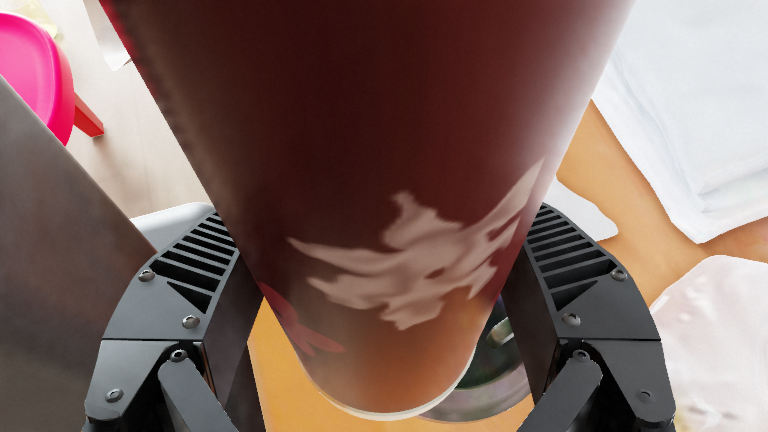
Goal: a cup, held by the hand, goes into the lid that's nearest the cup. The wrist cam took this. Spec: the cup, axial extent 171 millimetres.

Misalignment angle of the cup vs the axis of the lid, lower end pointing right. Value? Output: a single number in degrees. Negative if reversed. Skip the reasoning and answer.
3

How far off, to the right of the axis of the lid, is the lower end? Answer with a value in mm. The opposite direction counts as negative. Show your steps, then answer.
Lower end at (385, 333), lid at (453, 300)
Gap along the axis ≈ 12.3 mm
Pushed straight in, it lands at (384, 342)
Its miss has a component of 57.5 px left
Scale that way ≈ 2.52 px/mm
Offset = 57.5 / 2.52 = 22.8 mm
So: -22.8

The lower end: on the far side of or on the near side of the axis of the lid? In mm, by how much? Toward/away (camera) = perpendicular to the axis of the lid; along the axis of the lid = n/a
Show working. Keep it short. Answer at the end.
Lower end at (385, 333), lid at (453, 300)
Gap along the axis ≈ 12.3 mm
Pushed straight in, it lands at (384, 342)
Its miss has a component of 56.0 px to the near side
Scale that way ≈ 2.43 px/mm
Offset = 56.0 / 2.43 = 23.0 mm
So: 23.0 mm to the near side

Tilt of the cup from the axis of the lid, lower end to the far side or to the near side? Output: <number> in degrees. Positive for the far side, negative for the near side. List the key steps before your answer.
Lower end at (385, 333)
50 mm back along its center line: (382, 264)
If it were straight, that would be at (386, 288)
The difference has a component of 23.1 px to the far side
At about 3.18 px/mm, that's 23.1 / 3.18 = 7.3 mm
Its top leans asin(7.3 / 50) = 8° that way, so its lower end points to the near side
So: -8

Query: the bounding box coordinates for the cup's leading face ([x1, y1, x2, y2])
[299, 260, 471, 421]

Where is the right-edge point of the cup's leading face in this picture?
(470, 352)

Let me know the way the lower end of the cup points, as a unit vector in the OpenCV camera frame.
[0.02, 0.58, 0.81]

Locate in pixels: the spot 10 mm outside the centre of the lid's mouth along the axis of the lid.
(456, 292)

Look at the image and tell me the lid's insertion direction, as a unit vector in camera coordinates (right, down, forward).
[-0.01, 0.45, 0.89]
